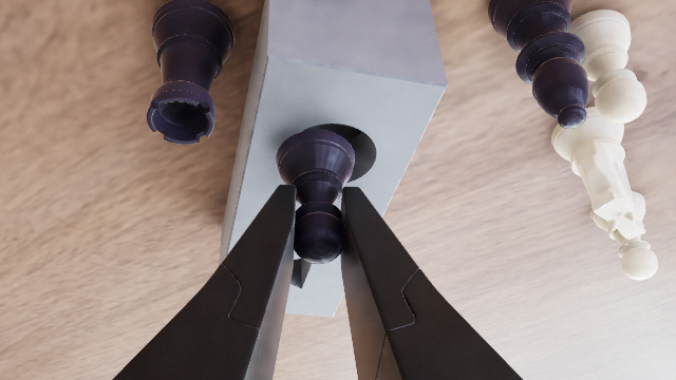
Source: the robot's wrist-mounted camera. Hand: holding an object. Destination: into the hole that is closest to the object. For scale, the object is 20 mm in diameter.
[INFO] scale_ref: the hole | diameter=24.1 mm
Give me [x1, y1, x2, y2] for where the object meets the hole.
[160, 20, 460, 320]
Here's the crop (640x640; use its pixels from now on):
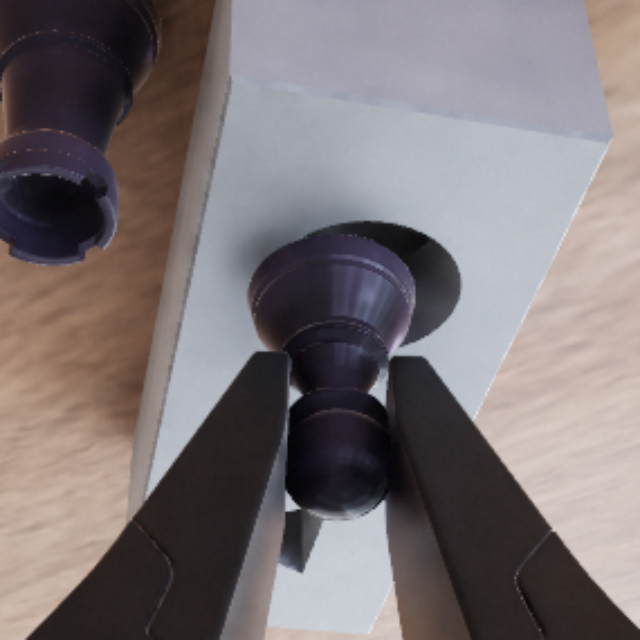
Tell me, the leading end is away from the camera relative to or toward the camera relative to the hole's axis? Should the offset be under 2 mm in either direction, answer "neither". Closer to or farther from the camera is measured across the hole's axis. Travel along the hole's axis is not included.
Toward
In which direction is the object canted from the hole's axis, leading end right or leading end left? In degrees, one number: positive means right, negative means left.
0
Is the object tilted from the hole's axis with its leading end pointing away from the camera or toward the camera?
Away
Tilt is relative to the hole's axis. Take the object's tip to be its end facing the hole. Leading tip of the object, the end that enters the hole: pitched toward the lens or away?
Away
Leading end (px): (331, 295)
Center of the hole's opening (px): (363, 290)
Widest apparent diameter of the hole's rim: 196 px
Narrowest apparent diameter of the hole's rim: 131 px
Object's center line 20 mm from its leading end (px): (336, 424)
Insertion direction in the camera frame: [-0.04, -0.78, 0.63]
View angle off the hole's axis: 48°
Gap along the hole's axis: 4 mm
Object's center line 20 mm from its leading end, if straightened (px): (335, 431)
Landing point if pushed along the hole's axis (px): (331, 273)
